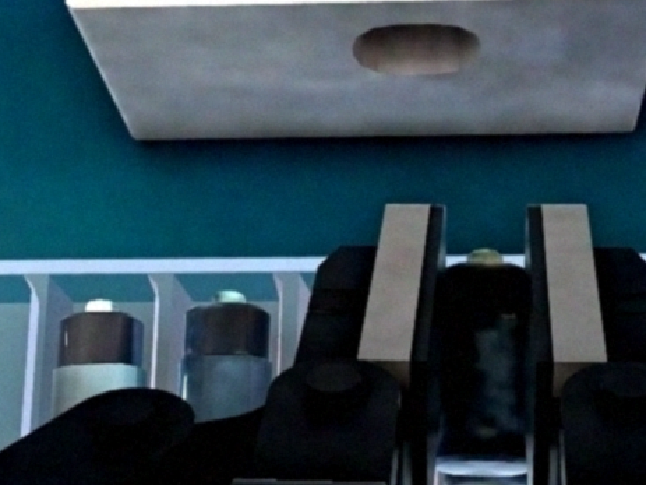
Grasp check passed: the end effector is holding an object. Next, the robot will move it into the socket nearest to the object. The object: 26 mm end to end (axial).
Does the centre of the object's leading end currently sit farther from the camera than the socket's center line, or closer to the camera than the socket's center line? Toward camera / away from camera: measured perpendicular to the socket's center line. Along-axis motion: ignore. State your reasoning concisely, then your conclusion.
Leading end at (484, 253), socket at (417, 50)
Gap along the axis ≈ 25.2 mm
Pushed straight in, it lands at (482, 63)
Its miss has a component of 14.2 px farther from the camera
Scale that way ≈ 3.54 px/mm
Offset = 14.2 / 3.54 = 4.0 mm
Answer: farther
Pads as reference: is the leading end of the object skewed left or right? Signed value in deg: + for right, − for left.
-1
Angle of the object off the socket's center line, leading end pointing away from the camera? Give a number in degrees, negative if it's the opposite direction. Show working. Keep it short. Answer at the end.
If it were straight, the object would be seen about 71° from end-on
It's seen about 71° from end-on
Its tail end leans 71 - 71 = 0°
Answer: 0
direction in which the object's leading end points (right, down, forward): [0.03, -0.96, 0.28]
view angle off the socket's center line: 64 degrees
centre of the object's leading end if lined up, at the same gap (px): (417, 243)
